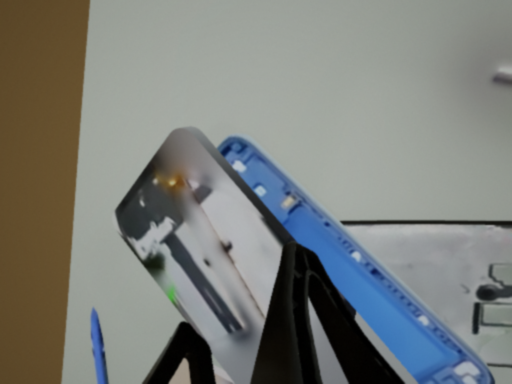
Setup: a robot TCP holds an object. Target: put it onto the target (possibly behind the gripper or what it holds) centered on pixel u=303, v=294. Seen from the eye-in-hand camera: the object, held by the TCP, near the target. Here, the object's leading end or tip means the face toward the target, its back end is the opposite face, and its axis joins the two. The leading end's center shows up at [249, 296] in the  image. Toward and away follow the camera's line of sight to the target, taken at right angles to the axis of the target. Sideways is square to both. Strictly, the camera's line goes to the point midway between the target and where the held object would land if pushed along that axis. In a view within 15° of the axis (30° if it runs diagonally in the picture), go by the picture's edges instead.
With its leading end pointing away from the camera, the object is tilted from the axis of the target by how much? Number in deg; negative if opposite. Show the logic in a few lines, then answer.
Leading end at [249, 296]
10 mm back along its center line: [239, 309]
If it were straight, that would be at [241, 307]
The difference has a component of 3.2 px further from the camera
At about 2.01 px/mm, that's 3.2 / 2.01 = 1.6 mm
Its back end leans asin(1.6 / 10) = 9° that way, so its leading end points nearer to the camera
=> -9
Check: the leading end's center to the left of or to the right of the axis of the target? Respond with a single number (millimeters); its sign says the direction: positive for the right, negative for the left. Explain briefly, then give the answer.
Leading end at [249, 296], target at [303, 294]
Gap along the axis ≈ 29.8 mm
Pushed straight on, it lands at [268, 270]
Its miss has a component of 42.0 px to the left
Scale that way ≈ 1.93 px/mm
Offset = 42.0 / 1.93 = 21.8 mm
=> -21.8
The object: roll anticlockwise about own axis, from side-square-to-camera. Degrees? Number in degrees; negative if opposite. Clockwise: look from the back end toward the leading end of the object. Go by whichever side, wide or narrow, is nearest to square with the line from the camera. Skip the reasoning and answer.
-13
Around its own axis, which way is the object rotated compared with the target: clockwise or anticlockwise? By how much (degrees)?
6° clockwise
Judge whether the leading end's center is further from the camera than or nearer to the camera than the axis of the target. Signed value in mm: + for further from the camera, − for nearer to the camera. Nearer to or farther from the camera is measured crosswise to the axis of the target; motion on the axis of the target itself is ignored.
-0.4
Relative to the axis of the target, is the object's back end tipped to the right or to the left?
Left
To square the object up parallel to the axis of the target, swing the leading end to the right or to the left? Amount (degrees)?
2° left
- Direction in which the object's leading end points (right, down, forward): [0.42, -0.28, 0.87]
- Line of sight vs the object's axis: 43°
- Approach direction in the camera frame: [0.33, -0.16, 0.93]
